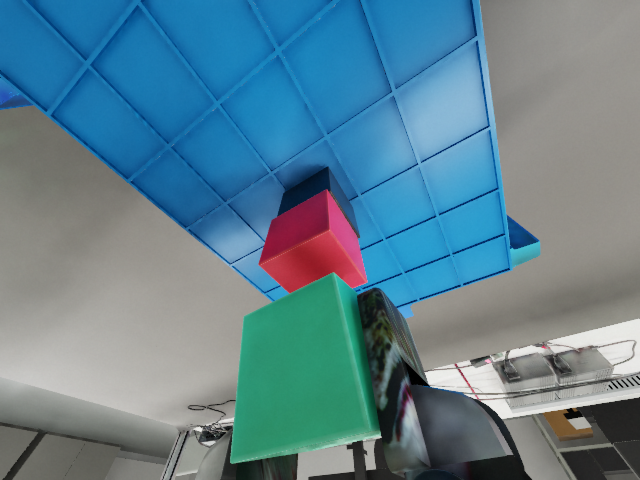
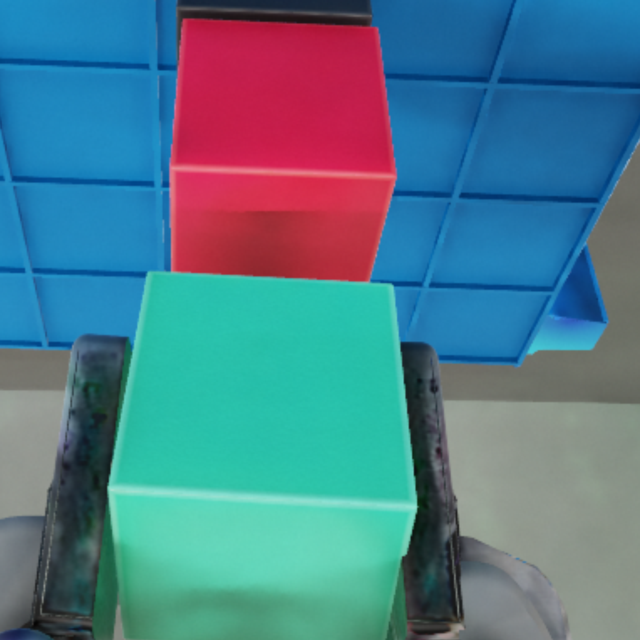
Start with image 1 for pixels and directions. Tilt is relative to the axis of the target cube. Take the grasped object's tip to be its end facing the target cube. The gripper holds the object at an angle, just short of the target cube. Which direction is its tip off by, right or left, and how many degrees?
Left, 8 degrees
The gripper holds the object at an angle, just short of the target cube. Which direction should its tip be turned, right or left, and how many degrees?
Right, 8 degrees
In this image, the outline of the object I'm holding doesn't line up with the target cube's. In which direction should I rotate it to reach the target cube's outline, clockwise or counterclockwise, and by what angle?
Clockwise, 2°.
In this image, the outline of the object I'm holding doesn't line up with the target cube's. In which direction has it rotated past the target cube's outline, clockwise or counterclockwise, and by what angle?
Counterclockwise, 2°.
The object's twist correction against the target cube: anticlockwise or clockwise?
The twist correction is clockwise.
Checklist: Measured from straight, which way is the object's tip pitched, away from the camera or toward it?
The tip is pitched 8° toward the camera.
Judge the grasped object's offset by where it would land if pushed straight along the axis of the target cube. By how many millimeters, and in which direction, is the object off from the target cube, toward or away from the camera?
2.2 mm toward the camera
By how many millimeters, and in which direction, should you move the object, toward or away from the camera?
2.2 mm away from the camera
